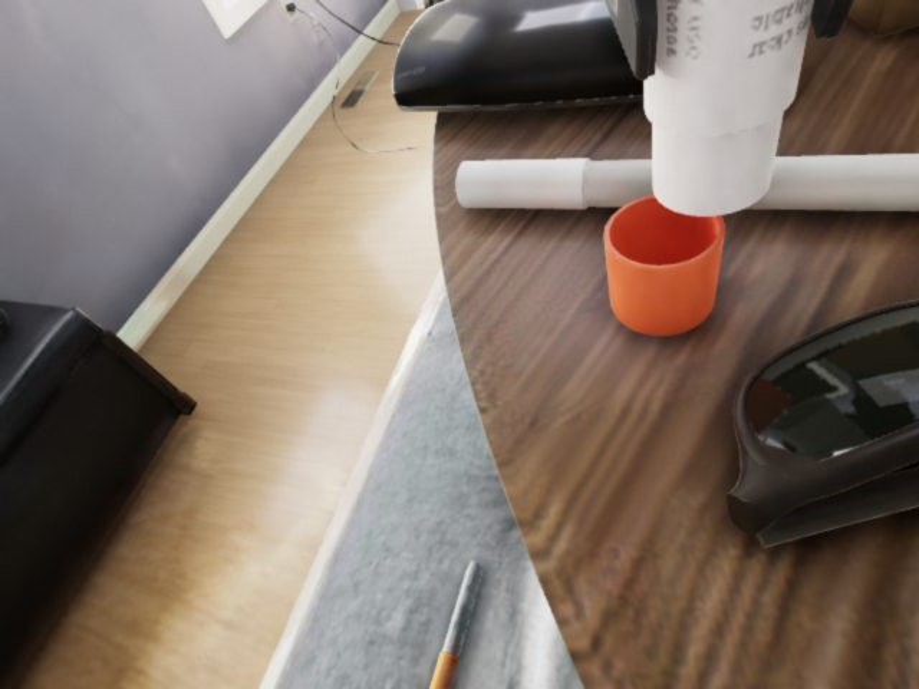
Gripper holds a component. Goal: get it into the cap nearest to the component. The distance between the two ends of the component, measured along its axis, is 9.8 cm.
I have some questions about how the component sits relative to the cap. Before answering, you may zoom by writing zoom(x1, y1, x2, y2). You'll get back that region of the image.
zoom(520, 0, 850, 330)
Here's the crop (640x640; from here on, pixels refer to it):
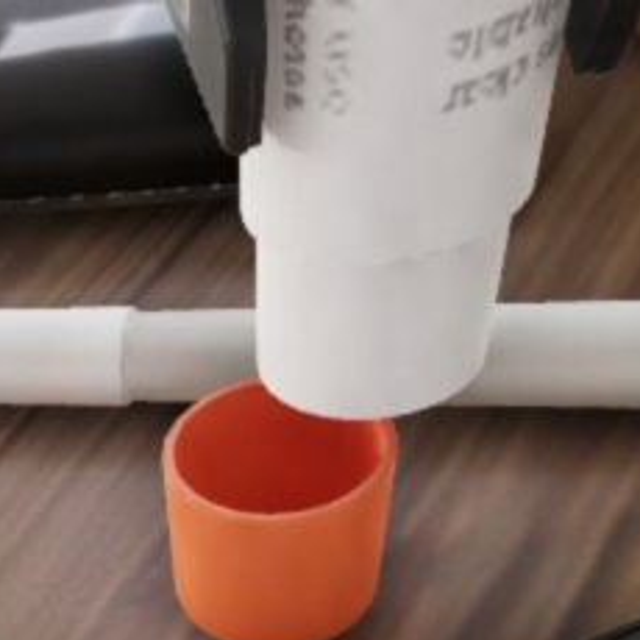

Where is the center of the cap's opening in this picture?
(275, 444)

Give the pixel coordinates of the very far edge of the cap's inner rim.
(281, 379)

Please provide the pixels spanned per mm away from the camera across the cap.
5.6

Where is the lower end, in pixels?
(367, 352)

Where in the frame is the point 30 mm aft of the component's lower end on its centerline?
(390, 77)

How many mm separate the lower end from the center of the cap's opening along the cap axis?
9 mm

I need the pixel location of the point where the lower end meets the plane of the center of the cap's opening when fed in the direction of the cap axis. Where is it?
(361, 416)

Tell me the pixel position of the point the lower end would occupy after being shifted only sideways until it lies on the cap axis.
(277, 382)

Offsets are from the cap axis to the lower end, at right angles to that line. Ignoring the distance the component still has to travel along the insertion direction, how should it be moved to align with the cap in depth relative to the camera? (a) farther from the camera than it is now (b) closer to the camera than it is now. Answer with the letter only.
b

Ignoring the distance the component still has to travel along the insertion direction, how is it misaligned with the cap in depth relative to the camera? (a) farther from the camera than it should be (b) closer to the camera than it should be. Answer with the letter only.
a

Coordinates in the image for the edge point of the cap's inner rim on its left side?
(172, 446)

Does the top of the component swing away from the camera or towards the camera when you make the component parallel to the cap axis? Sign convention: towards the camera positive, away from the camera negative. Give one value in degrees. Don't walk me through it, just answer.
1

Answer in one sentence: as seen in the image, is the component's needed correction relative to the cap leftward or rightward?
Its needed correction is leftward.

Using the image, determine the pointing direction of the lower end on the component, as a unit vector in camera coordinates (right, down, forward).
[0.27, 0.63, 0.73]
